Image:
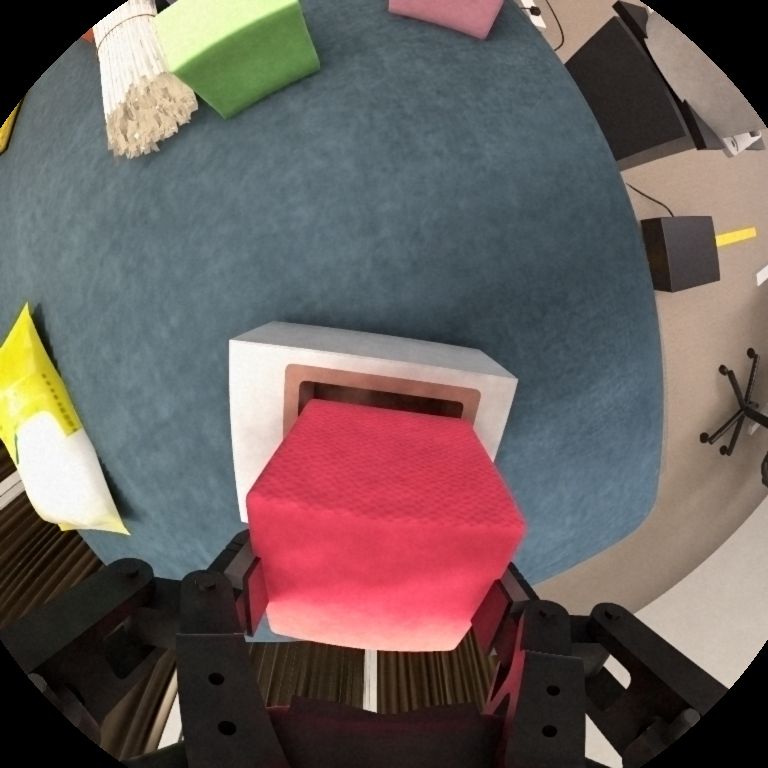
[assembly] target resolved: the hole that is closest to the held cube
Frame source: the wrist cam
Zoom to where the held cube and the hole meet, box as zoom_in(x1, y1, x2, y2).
zoom_in(170, 280, 560, 670)
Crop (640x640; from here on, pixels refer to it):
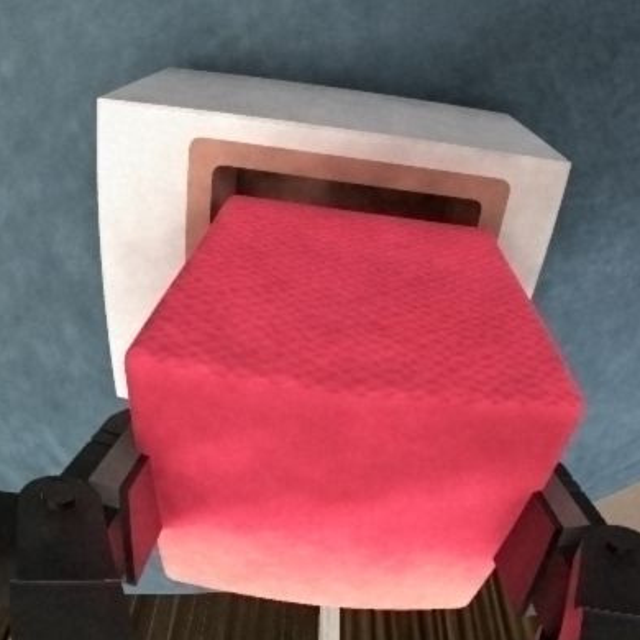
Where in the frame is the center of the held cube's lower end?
(344, 322)
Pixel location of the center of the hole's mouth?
(332, 301)
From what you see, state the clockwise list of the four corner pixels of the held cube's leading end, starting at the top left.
(230, 191), (492, 227), (436, 418), (222, 393)
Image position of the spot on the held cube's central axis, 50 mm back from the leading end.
(340, 453)
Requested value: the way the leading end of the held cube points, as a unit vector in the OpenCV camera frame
[0.01, -0.30, 0.95]
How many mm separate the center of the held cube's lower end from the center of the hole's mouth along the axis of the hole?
2 mm
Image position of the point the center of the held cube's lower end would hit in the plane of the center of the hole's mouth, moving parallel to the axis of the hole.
(345, 319)
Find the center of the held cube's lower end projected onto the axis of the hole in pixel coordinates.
(332, 304)
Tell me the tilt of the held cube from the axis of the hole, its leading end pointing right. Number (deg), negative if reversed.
1
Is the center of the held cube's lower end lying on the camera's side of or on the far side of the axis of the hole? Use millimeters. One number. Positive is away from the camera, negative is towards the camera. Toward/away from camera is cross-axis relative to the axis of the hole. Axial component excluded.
6
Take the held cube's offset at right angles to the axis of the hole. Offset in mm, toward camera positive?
-6 mm
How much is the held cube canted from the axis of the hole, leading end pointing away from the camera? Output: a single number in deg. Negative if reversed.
1
